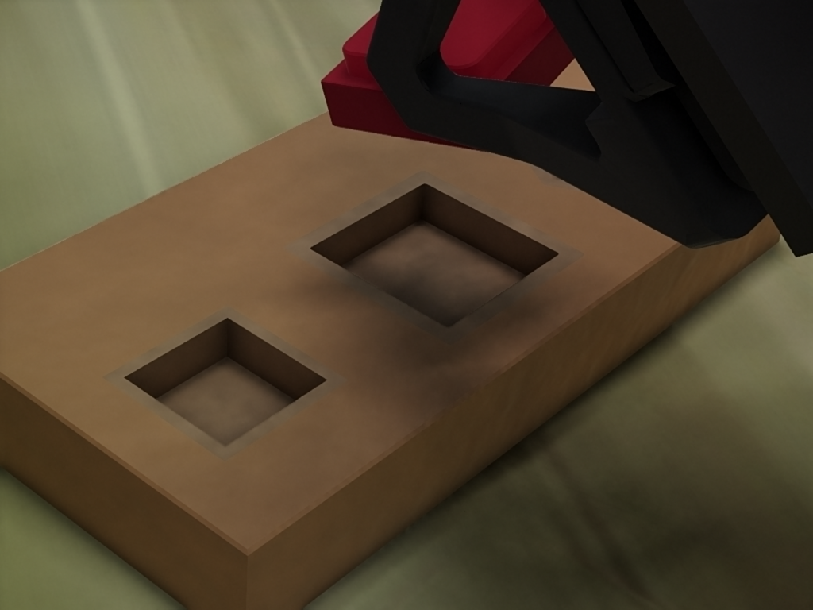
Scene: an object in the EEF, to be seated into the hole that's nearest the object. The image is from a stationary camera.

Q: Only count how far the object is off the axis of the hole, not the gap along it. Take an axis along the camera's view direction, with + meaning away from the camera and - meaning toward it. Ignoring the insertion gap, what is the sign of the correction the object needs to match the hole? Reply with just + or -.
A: +
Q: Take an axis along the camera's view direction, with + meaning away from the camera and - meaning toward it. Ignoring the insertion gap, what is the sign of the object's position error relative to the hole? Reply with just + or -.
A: -
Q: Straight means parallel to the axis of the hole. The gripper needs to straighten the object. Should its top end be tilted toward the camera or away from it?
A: away
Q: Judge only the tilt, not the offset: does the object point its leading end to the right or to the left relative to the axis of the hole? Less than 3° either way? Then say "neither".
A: right
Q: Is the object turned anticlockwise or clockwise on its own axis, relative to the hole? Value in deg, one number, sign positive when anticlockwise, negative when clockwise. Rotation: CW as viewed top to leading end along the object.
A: 8
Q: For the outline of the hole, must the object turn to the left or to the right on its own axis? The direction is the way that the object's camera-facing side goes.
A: left
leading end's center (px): (457, 91)
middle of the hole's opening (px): (435, 251)
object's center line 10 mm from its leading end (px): (446, 41)
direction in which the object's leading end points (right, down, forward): [0.20, 0.77, 0.60]
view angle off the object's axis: 60°
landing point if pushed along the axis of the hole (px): (438, 260)
